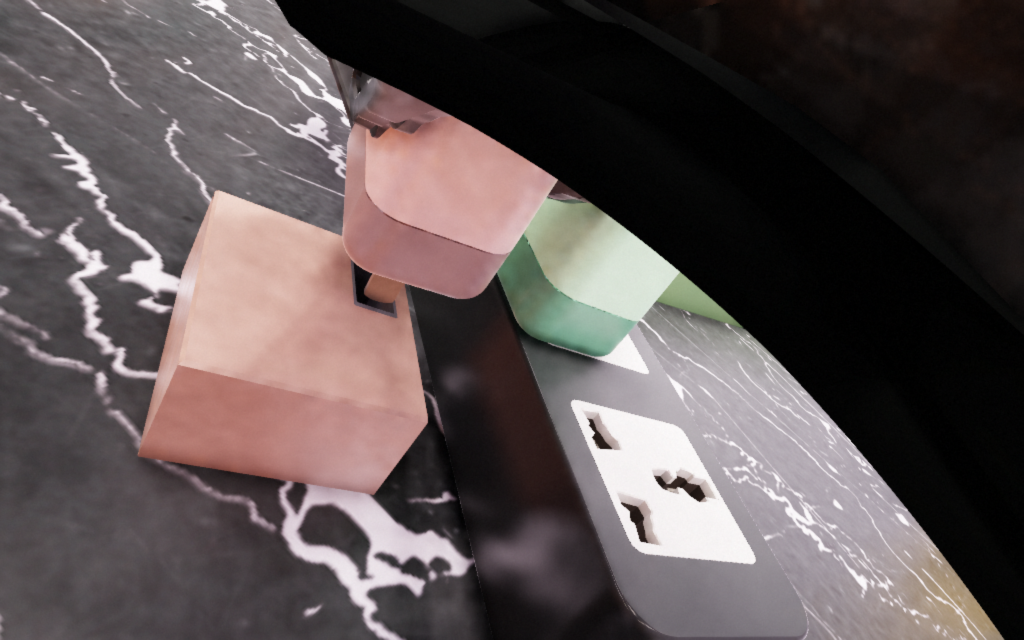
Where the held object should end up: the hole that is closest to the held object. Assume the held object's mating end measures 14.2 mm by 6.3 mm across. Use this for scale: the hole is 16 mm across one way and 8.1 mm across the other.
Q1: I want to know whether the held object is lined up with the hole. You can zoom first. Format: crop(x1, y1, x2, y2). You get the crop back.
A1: crop(270, 80, 580, 390)
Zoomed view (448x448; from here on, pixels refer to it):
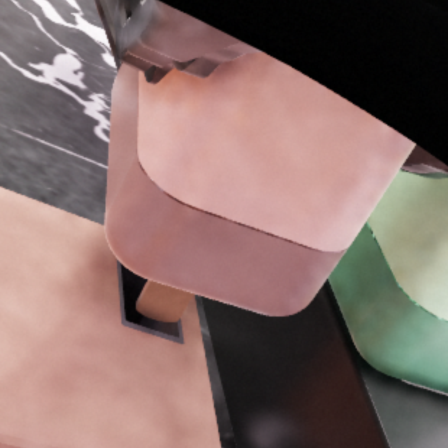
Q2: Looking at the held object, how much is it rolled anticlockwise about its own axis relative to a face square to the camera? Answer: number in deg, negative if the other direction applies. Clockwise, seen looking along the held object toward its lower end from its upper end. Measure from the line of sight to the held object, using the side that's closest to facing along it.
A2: +18
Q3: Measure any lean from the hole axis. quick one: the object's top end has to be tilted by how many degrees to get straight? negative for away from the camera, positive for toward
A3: -7°
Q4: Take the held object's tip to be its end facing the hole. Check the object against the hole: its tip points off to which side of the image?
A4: Right
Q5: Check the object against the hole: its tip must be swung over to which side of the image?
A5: Left
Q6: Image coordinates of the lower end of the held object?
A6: [154, 286]
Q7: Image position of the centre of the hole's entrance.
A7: [149, 294]
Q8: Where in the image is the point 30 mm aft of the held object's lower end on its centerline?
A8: [245, 120]
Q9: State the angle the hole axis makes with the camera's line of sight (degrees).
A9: 58 deg
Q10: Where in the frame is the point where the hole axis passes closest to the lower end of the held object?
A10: [154, 285]
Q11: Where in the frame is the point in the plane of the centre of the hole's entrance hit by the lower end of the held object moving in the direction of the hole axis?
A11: [149, 294]
